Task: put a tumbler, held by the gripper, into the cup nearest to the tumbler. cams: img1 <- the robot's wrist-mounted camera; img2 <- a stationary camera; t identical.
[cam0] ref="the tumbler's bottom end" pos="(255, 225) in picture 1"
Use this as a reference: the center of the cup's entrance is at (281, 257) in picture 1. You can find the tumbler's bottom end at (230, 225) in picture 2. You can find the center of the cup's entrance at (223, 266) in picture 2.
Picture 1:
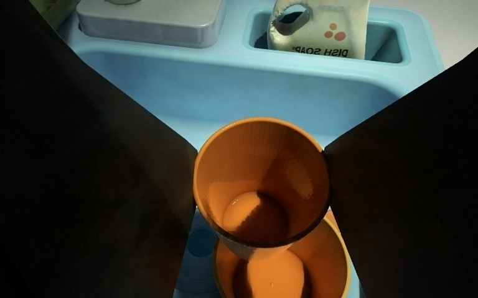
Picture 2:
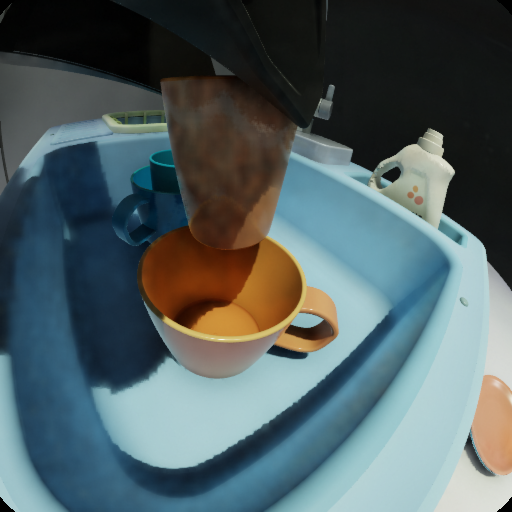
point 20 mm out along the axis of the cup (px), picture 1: (287, 239)
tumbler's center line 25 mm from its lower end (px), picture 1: (257, 206)
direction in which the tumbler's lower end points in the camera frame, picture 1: [0.00, 0.47, 0.88]
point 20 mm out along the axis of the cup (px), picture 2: (231, 214)
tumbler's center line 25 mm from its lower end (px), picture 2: (230, 161)
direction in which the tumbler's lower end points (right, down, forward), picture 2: [-0.07, 0.74, 0.67]
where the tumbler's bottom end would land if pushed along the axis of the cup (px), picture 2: (227, 240)
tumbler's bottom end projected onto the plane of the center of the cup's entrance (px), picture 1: (254, 231)
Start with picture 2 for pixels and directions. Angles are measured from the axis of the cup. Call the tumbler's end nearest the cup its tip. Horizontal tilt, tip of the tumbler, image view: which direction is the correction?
Left
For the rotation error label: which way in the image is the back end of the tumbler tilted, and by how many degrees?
Left, 7°
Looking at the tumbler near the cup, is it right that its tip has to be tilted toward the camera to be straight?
Yes
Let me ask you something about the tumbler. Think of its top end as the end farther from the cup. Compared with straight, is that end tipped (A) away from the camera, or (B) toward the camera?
B
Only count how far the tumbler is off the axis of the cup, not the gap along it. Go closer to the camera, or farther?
Closer.
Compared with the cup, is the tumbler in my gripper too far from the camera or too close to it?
It's too far from the camera.
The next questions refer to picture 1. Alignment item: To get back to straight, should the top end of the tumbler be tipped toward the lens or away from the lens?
The top end should be tipped 8° away from the lens.
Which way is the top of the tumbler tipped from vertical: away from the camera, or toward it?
toward
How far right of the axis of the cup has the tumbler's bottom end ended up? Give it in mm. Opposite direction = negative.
-13.7
